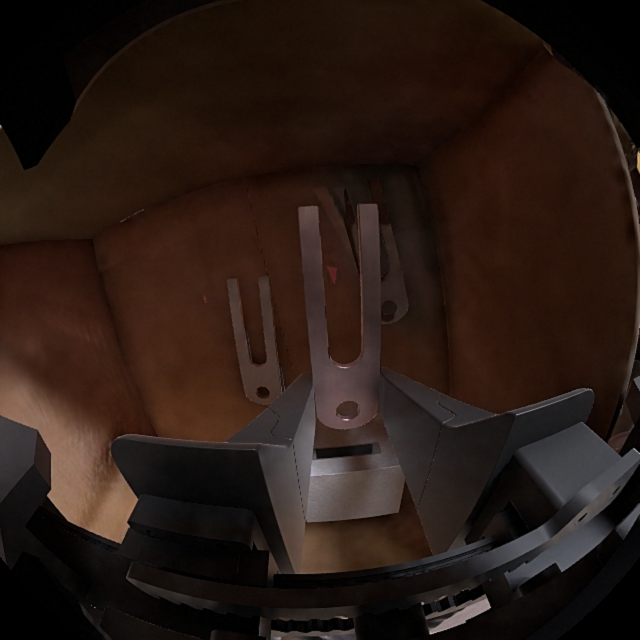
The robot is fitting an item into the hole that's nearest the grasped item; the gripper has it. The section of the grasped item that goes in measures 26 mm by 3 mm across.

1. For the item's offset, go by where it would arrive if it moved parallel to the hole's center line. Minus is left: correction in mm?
-2 mm
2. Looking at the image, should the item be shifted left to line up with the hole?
Yes
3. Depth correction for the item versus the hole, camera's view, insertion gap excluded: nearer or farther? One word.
farther
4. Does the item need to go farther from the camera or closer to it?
Farther from the camera, by 13 mm.
